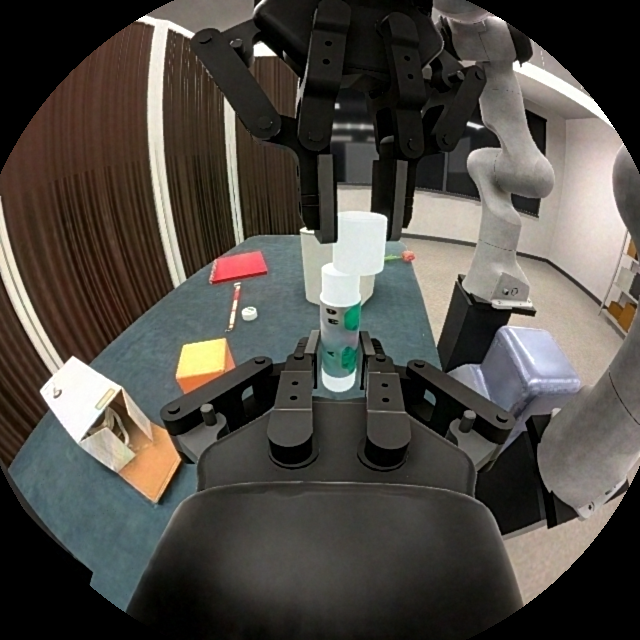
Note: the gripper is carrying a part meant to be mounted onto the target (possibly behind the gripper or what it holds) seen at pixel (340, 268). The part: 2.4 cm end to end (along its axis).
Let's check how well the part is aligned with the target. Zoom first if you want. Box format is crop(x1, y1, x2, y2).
crop(300, 180, 440, 320)
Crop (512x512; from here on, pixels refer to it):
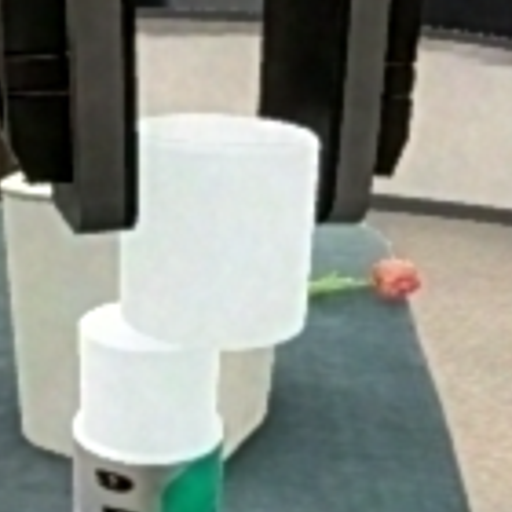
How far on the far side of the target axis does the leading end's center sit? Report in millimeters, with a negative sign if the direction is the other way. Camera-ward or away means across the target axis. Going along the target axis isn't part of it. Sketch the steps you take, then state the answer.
Leading end at (212, 313), target at (149, 322)
Gap along the axis ≈ 6.7 mm
Pushed straight on, it lands at (210, 361)
Its miss has a component of 35.9 px toward the camera
Scale that way ≈ 2.86 px/mm
Offset = 35.9 / 2.86 = 12.6 mm
Final answer: -12.6
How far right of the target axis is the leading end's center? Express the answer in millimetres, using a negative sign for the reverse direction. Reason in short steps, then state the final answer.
Leading end at (212, 313), target at (149, 322)
Gap along the axis ≈ 6.7 mm
Pushed straight on, it lands at (210, 361)
Its miss has a component of 61.4 px right
Scale that way ≈ 7.3 px/mm
Offset = 61.4 / 7.3 = 8.4 mm
Final answer: 8.4
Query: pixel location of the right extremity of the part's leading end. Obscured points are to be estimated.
(303, 318)
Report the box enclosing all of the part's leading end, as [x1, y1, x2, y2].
[120, 283, 304, 350]
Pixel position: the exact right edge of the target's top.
(220, 325)
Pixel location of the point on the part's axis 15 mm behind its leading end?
(217, 199)
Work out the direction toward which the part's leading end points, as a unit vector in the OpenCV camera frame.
[0.02, 0.83, 0.56]
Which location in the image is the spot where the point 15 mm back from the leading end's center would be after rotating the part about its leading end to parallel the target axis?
(217, 199)
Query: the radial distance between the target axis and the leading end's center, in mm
15.1 mm
